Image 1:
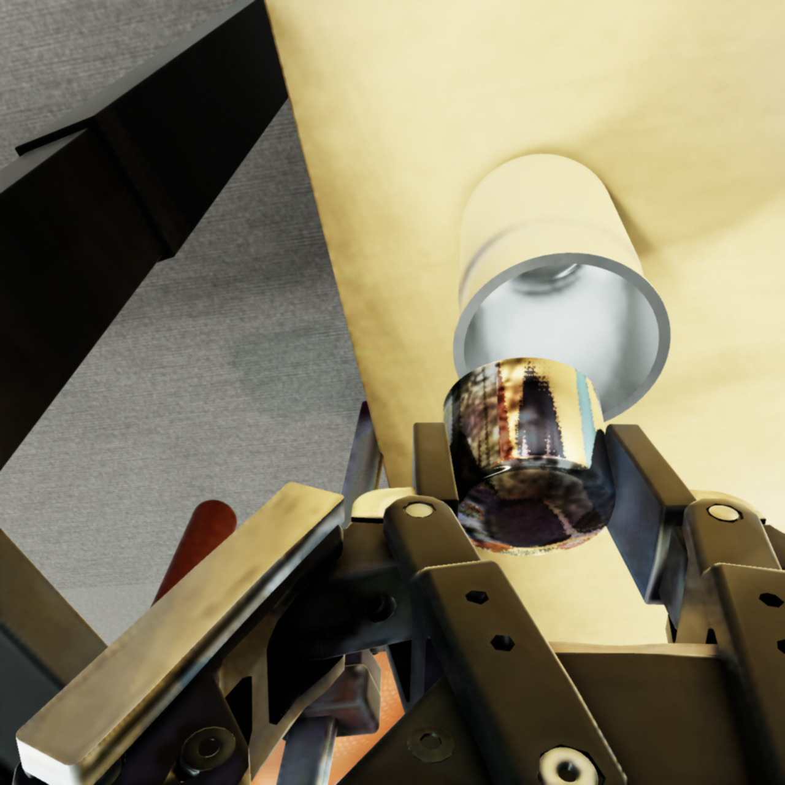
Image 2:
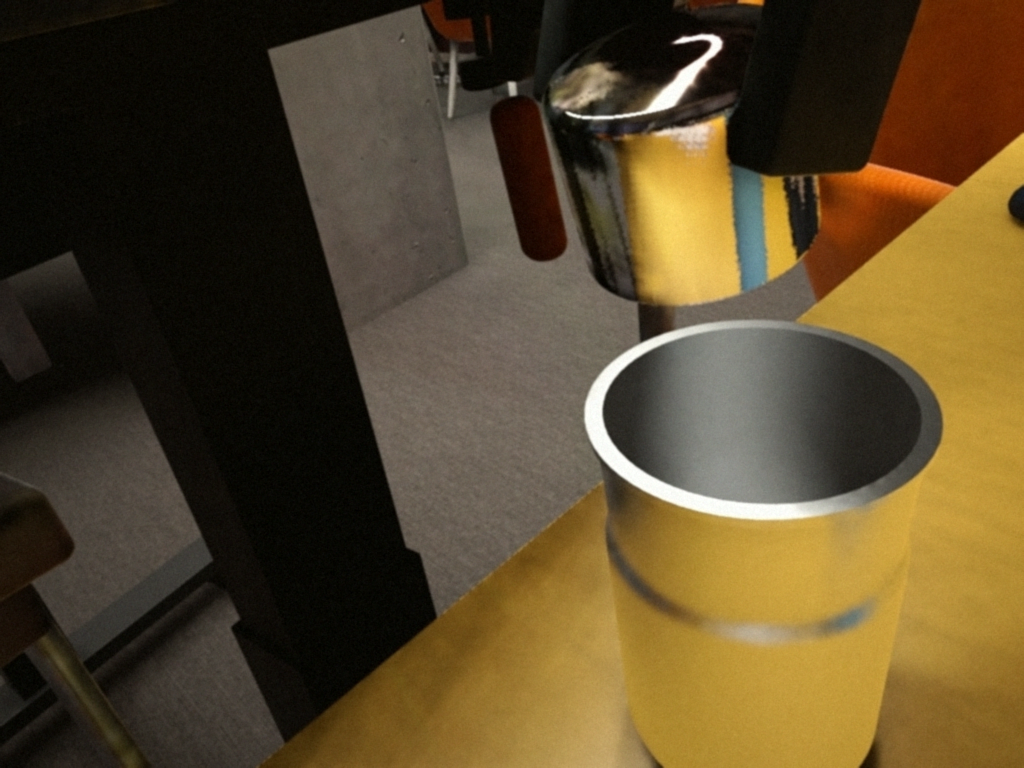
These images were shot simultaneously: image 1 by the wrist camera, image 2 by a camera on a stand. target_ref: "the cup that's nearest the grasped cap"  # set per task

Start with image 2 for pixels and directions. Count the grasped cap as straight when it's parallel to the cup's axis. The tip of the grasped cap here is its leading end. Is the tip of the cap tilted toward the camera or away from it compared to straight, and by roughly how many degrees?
Away from the camera, 9°

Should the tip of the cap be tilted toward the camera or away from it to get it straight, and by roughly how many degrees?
Toward the camera, 9°

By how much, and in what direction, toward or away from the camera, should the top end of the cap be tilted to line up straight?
9° away from the camera

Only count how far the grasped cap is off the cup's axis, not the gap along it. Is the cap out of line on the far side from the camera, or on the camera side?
On the far side from the camera, 8.4 mm.

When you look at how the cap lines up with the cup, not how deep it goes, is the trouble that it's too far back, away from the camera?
Yes

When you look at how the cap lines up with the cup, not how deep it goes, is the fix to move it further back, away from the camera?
No

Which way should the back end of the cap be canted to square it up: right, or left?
It should be canted right.

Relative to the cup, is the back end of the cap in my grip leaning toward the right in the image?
No

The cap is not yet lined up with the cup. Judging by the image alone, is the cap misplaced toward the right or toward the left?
Toward the left

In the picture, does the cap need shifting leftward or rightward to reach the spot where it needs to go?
It needs shifting rightward.

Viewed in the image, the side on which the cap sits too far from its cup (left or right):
Left
